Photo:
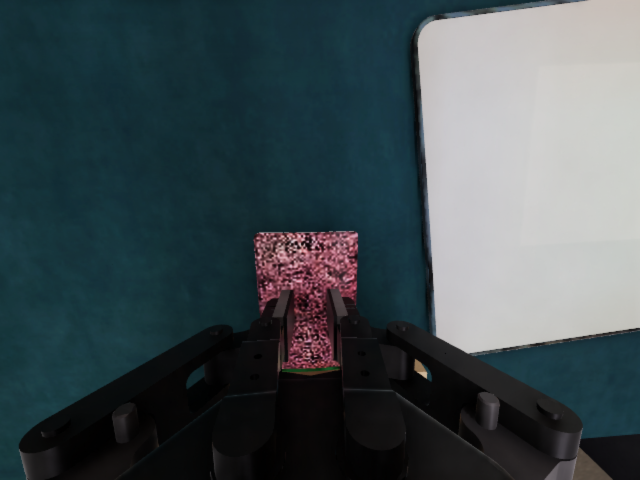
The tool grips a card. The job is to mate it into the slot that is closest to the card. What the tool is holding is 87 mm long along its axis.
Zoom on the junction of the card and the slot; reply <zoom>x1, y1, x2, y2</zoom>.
<zoom>170, 170, 400, 400</zoom>
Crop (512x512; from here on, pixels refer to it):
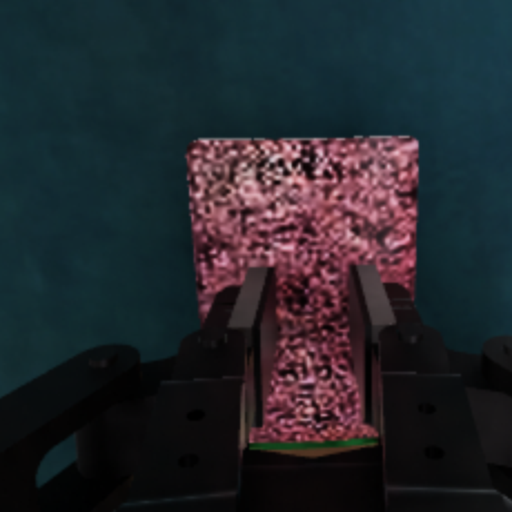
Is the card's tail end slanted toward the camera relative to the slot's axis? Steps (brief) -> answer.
If it were straight, the card would be seen about 53° from end-on
It's seen about 49° from end-on
Its tail end leans 53 - 49 = 4° toward the camera, so its leading end points away from the camera
=> yes
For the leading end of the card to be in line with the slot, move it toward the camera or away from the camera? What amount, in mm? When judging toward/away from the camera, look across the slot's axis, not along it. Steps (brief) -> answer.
Leading end at (310, 439), slot at (308, 442)
Gap along the axis ≈ 0.7 mm
Pushed straight in, it lands at (310, 441)
Its miss has a component of 1.4 px away from the camera
Scale that way ≈ 2.38 px/mm
Offset = 1.4 / 2.38 = 0.6 mm
=> toward, 0.6 mm
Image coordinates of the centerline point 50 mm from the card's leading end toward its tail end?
(306, 278)
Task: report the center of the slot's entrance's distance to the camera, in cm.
18.7 cm
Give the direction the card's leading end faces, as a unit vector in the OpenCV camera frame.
[0.01, 0.96, 0.27]
